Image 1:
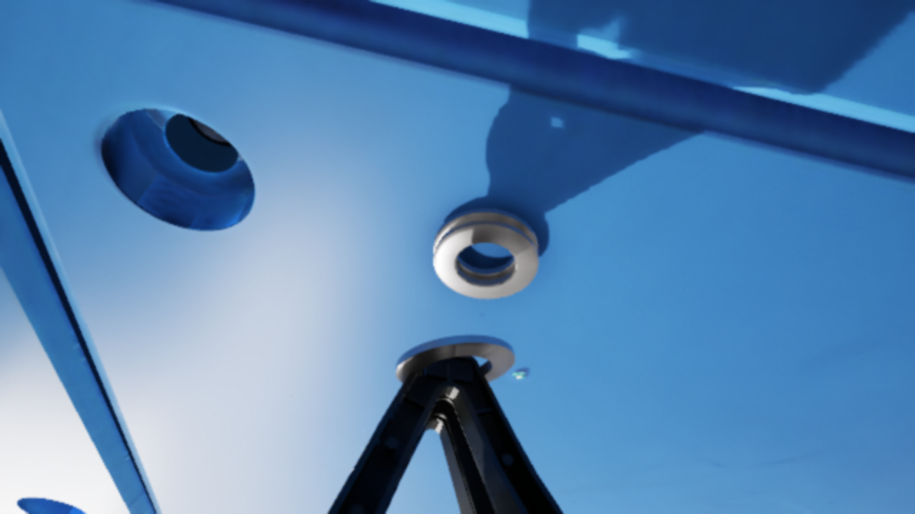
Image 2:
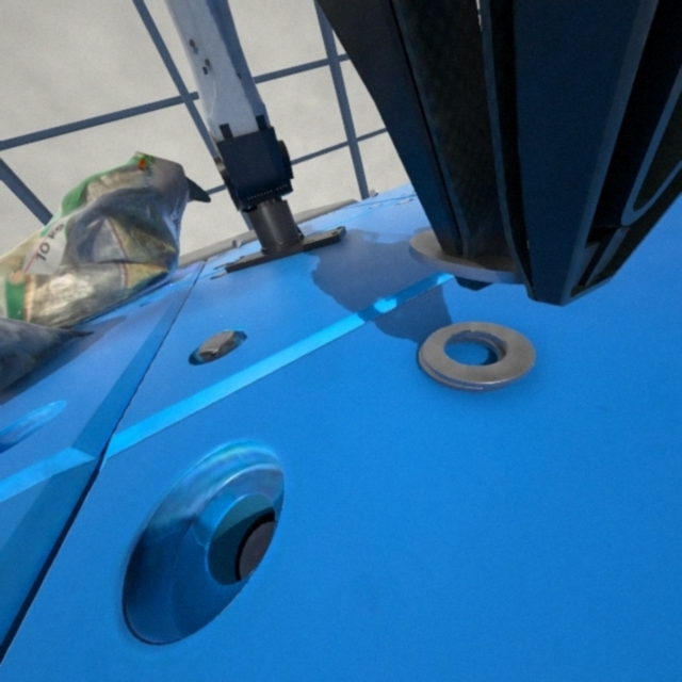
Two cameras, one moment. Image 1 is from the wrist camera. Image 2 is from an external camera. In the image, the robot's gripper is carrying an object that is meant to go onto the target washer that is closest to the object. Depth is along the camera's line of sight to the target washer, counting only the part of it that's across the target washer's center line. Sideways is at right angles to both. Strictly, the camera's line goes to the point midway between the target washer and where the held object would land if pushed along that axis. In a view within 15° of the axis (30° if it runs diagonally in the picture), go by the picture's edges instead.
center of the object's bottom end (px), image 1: (455, 360)
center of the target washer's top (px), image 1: (485, 265)
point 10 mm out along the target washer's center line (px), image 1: (484, 291)
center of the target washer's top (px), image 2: (473, 346)
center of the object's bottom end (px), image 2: (478, 257)
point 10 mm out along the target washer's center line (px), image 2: (474, 319)
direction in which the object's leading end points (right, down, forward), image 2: [-0.01, 0.79, 0.61]
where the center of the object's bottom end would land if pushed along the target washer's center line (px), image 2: (473, 362)
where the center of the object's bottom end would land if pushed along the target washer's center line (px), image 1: (462, 272)
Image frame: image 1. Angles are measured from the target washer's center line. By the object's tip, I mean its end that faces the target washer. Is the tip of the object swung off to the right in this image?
No.
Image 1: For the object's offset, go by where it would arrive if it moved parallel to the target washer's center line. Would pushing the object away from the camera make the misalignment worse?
Yes
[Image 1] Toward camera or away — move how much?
3.5 mm toward the camera.
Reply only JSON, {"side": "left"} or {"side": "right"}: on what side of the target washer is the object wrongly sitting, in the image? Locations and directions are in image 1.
{"side": "left"}
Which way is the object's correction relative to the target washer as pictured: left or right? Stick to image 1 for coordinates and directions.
Right
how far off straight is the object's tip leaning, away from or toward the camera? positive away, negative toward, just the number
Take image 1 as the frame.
-13°
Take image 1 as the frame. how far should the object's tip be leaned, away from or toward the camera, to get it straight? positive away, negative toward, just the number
+13°
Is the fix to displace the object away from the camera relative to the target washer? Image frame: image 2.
Yes
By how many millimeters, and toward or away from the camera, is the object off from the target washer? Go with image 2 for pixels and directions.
7.5 mm toward the camera.
